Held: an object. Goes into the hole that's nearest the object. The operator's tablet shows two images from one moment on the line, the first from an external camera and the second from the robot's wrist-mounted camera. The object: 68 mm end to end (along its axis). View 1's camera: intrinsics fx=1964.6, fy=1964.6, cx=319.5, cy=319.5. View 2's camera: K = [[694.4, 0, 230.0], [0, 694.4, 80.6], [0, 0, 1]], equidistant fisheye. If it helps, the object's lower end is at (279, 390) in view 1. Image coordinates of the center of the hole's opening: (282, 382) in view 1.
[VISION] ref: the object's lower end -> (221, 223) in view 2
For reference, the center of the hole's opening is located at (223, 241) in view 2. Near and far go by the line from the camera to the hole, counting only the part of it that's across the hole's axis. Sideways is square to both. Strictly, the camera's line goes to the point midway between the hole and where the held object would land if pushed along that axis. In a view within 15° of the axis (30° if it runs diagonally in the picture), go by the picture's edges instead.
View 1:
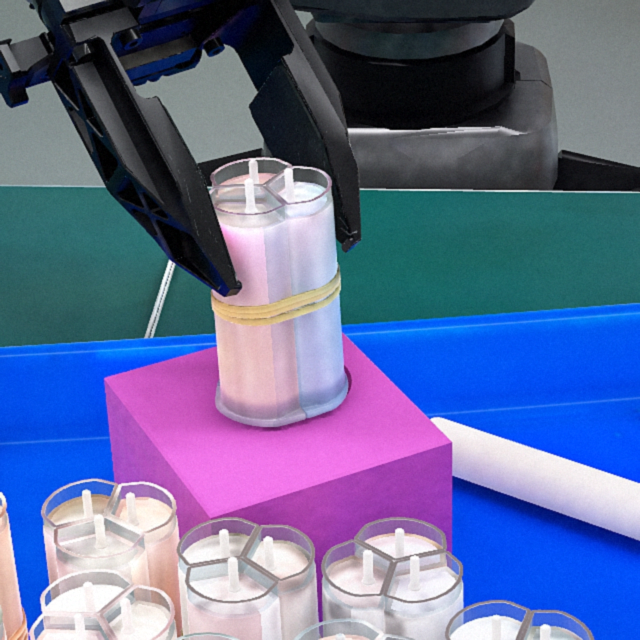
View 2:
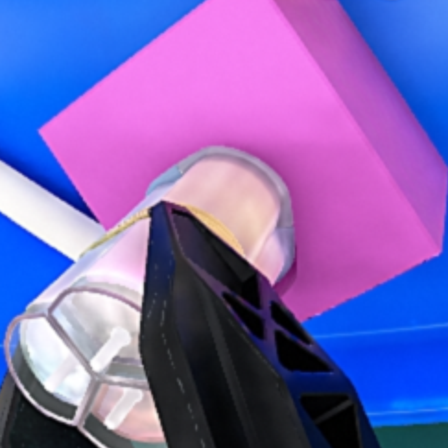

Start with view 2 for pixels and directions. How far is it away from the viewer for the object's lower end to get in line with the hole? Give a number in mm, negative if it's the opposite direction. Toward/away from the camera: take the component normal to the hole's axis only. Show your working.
View 2: leading end at (221, 223), hole at (223, 241)
View 1: leading end at (279, 390), hole at (282, 382)
Let g be the gap along the axis, d the offset away from view 2's camera, and s the offset to the right in view 2
s ≈ -3.1 mm
In view 2 it looks -3.0 mm out along the axis: 0.53 g + 0.85 d + 0.02 s = -3.0
In view 1 it looks -2.0 mm out along the axis: 0.84 g + 0.36 d + 0.4 s = -2.0
Solving: g = 0.8 mm, d = -3.9 mm
Final answer: 3.9
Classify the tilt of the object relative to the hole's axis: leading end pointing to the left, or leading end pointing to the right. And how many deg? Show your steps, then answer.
Leading end at (221, 223)
50 mm back along its center line: (132, 334)
If it were straight, that would be at (126, 331)
The difference has a component of 7.0 px to the right
At about 5.72 px/mm, that's 7.0 / 5.72 = 1.2 mm
Its tail end leans asin(1.2 / 50) = 1° that way, so its leading end points to the left
Final answer: left, 1°
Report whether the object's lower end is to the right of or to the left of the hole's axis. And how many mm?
left, 3.1 mm
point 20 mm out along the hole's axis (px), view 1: (279, 321)
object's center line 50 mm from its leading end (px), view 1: (267, 231)
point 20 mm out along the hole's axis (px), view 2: (192, 278)
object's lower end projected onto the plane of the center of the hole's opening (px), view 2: (222, 221)
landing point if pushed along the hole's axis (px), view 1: (279, 392)
